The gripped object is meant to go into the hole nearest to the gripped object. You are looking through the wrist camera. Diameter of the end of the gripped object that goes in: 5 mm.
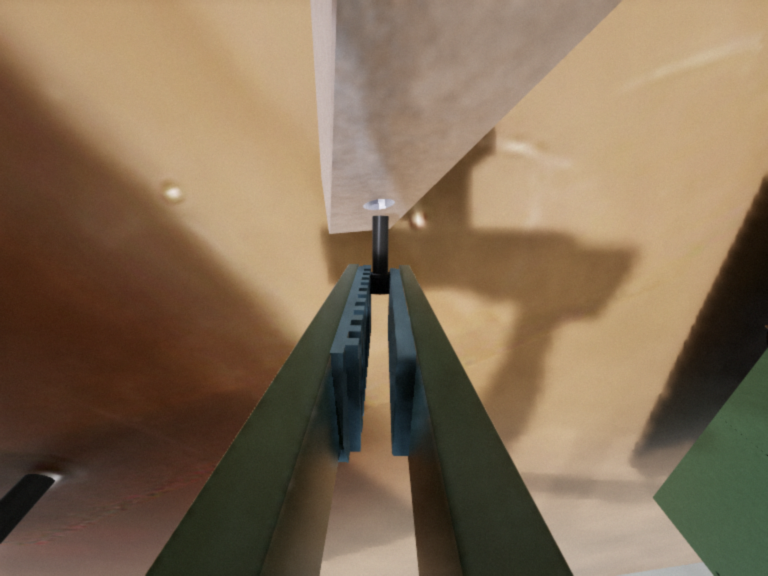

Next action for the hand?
Tilt the gripped object's back end 8.0 degrees right and 7.5 degrees towards the camera, pivoting on its leading end. Move the gripped object 2.6 mm away from the camera. Then guide it straight in.

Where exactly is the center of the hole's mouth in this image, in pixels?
[379, 204]

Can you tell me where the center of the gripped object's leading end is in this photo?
[380, 216]

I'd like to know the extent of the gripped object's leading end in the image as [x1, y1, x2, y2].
[372, 215, 388, 217]

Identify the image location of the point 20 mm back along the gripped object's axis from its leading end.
[380, 282]

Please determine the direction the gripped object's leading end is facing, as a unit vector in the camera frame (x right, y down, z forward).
[0.00, -0.99, -0.16]

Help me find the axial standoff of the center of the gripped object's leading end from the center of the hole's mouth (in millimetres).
4.4 mm

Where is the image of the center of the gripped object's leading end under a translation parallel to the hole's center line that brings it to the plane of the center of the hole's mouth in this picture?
[378, 201]

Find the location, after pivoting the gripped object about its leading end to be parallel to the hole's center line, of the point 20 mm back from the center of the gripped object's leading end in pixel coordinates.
[389, 282]
